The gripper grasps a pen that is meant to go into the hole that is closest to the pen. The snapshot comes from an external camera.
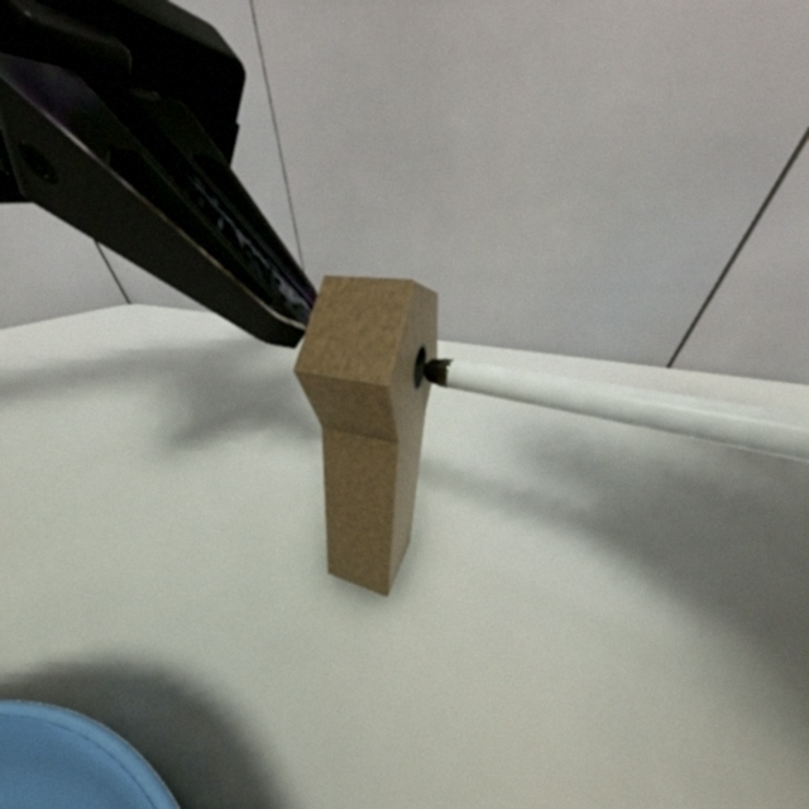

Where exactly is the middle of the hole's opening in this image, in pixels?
x=420, y=367

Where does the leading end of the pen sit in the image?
x=424, y=369

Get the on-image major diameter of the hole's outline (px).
43 px

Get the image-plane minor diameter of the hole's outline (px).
10 px

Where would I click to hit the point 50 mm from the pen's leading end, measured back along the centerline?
x=619, y=404

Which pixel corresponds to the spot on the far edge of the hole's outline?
x=425, y=368

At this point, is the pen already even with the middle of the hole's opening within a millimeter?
yes

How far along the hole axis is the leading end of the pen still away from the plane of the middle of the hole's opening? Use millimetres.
0.4 mm

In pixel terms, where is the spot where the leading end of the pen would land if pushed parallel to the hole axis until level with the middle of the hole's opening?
x=423, y=369

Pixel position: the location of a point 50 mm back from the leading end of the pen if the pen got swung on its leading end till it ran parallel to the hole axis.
x=609, y=395

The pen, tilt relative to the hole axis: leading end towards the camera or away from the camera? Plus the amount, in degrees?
away, 10 degrees

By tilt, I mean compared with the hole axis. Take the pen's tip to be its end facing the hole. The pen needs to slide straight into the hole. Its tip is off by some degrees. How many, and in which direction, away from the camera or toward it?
10 degrees, away from the camera.

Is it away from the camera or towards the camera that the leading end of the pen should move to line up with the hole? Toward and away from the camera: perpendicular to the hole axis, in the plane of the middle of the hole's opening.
towards

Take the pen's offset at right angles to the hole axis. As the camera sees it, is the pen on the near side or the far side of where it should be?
the far side

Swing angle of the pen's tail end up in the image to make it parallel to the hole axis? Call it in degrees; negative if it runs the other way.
+2

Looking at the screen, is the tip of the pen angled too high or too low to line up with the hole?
Too high

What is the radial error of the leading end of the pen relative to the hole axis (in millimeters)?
4.4 mm
